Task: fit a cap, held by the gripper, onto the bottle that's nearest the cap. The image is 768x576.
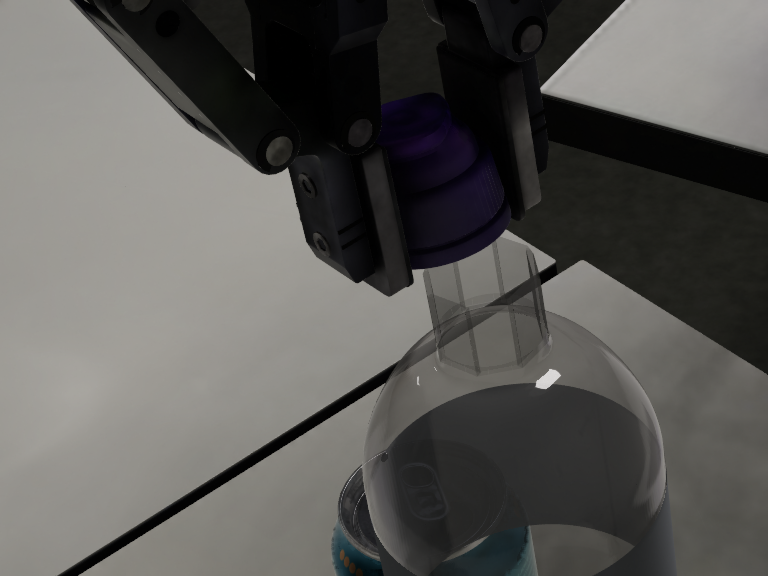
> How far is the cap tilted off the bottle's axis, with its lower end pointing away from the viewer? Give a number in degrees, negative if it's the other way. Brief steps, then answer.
Lower end at (440, 232)
20 mm back along its center line: (415, 152)
If it were straight, that would be at (426, 157)
The difference has a component of 8.9 px away from the viewer
At about 2.67 px/mm, that's 8.9 / 2.67 = 3.3 mm
Its tail end leans asin(3.3 / 20) = 9° that way, so its lower end points toward the viewer
Answer: -9
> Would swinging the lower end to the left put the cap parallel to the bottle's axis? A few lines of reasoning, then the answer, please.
Lower end at (440, 232)
20 mm back along its center line: (415, 152)
If it were straight, that would be at (426, 157)
The difference has a component of 10.5 px to the left
At about 4.71 px/mm, that's 10.5 / 4.71 = 2.2 mm
Its tail end leans asin(2.2 / 20) = 6° that way, so its lower end points to the right
Answer: yes
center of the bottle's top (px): (479, 271)
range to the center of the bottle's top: 44.1 cm
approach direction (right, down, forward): [0.16, 0.77, 0.62]
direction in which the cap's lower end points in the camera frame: [0.28, 0.84, 0.47]
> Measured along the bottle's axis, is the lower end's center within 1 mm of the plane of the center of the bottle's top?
no
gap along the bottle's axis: 13.1 mm
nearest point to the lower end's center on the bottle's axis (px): (471, 224)
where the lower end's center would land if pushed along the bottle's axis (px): (448, 278)
